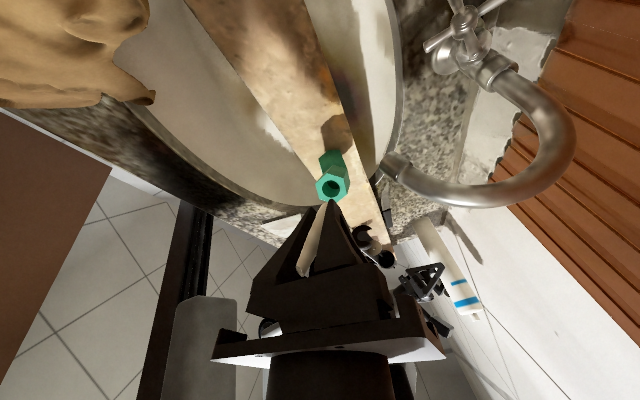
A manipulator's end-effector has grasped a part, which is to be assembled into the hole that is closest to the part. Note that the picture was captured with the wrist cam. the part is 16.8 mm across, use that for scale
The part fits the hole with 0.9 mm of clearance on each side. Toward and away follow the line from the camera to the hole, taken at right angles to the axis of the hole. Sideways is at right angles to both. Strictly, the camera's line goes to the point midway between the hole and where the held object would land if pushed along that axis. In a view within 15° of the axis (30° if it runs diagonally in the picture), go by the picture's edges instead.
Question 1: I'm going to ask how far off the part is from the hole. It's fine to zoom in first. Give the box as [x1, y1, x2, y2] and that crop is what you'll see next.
[300, 160, 400, 260]
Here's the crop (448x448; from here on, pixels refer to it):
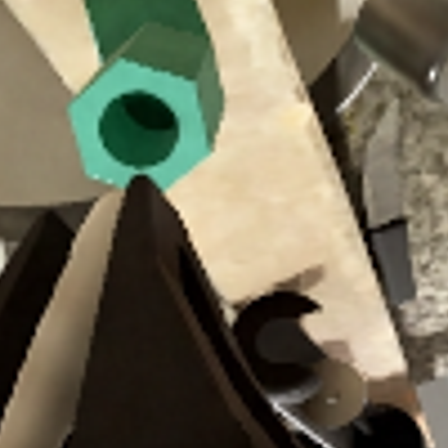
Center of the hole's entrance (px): (138, 130)
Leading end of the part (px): (131, 228)
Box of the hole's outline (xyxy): [98, 91, 179, 168]
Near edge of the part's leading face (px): (148, 193)
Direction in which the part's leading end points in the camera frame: [0.23, -0.34, 0.91]
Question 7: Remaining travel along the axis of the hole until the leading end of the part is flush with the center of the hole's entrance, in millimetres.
Unclear from this far: roughly 21 to 44 mm. A closer look would help.
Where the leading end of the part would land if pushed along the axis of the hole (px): (157, 167)
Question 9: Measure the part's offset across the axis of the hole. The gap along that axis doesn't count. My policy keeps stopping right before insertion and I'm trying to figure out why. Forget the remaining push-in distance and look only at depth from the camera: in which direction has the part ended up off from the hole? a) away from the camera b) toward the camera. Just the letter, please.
a
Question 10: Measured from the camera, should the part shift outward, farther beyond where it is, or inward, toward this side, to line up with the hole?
Inward
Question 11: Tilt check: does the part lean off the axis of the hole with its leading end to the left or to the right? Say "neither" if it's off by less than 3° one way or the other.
neither
